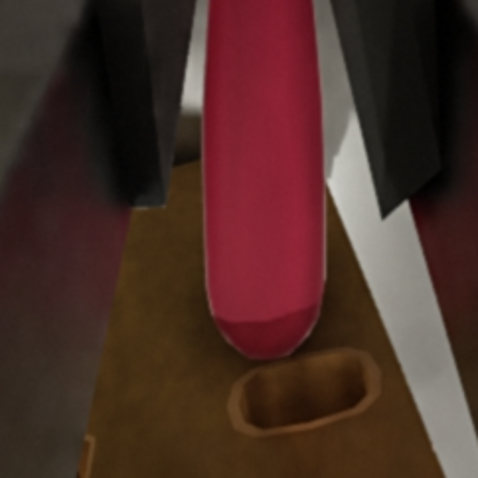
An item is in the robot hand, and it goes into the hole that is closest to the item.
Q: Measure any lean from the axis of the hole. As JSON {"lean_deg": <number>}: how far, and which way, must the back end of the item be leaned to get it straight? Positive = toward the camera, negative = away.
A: {"lean_deg": -6}

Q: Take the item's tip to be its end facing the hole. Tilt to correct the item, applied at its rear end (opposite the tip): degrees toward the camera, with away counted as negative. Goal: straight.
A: -6°

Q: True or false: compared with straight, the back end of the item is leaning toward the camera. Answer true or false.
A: true

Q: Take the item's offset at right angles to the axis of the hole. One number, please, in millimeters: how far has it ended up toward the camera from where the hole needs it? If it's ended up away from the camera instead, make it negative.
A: -5.0 mm

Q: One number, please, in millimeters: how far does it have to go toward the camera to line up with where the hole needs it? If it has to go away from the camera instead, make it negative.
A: +5.0 mm

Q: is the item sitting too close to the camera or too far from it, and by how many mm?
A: too far from the camera, 5.0 mm

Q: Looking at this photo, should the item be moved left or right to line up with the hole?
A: It should be moved right.

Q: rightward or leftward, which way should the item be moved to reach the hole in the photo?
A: rightward

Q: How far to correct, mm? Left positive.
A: -4.6 mm

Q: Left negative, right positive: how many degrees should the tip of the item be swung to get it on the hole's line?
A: 10°

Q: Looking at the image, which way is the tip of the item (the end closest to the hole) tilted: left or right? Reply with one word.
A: left

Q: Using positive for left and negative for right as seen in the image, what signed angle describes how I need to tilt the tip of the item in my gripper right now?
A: -10°
